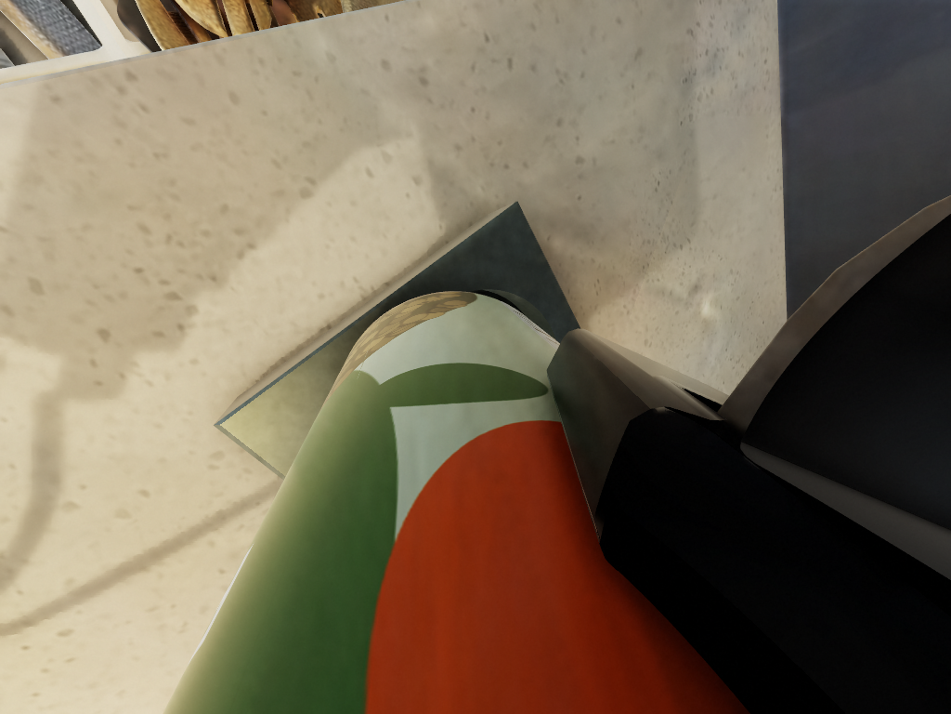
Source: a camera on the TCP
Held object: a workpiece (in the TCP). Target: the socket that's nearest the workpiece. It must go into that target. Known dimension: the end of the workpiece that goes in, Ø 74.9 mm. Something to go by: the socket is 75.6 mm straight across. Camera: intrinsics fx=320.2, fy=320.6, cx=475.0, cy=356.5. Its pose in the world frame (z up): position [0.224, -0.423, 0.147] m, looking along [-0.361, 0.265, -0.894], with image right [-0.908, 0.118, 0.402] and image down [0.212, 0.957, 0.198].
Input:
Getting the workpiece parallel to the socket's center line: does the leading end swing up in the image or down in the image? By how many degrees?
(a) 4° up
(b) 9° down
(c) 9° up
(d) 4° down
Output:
b
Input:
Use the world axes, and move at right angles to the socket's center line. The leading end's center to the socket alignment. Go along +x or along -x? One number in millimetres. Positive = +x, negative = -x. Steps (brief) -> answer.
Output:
Move right ≈ 20.7 mm, along [-0.99, 0.13, 0.00]
Move down in the image ≈ 0.9 mm, along [0.13, 0.99, 0.00]
x: 20.7 × -0.99 + 0.9 × 0.13 = -20.4 mm
=> -20.4
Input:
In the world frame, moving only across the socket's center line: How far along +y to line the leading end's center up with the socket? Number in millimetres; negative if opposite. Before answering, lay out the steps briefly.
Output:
Move right ≈ 20.7 mm, along [-0.99, 0.13, 0.00]
Move down in the image ≈ 0.9 mm, along [0.13, 0.99, 0.00]
y: 20.7 × 0.13 + 0.9 × 0.99 = 3.6 mm
=> 3.6
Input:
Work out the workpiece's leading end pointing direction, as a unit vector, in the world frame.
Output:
[-0.25, -0.13, -0.96]
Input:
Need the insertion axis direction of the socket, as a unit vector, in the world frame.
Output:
[0.00, 0.00, -1.00]
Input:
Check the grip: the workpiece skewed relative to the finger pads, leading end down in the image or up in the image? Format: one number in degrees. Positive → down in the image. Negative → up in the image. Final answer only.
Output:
-1
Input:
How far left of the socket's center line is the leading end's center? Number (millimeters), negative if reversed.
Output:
20.7
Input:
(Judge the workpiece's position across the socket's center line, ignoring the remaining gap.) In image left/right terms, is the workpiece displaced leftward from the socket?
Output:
Yes
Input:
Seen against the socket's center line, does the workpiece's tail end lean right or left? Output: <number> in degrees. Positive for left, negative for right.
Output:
13
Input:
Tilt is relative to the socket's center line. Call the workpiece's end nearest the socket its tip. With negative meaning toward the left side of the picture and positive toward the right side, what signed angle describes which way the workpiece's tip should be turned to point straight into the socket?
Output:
-13°
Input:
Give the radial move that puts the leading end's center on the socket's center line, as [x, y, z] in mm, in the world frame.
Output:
[-20.4, 3.6, 0.0]
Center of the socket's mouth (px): (487, 380)
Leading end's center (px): (453, 396)
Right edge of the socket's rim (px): (559, 371)
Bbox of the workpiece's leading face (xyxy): [342, 290, 552, 479]
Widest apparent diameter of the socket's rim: 180 px
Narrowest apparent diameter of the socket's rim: 155 px
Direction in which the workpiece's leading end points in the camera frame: [-0.17, -0.37, 0.91]
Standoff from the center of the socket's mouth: 15.3 mm
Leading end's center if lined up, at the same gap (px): (504, 391)
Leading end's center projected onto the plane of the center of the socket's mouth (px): (440, 384)
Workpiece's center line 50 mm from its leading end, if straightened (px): (532, 468)
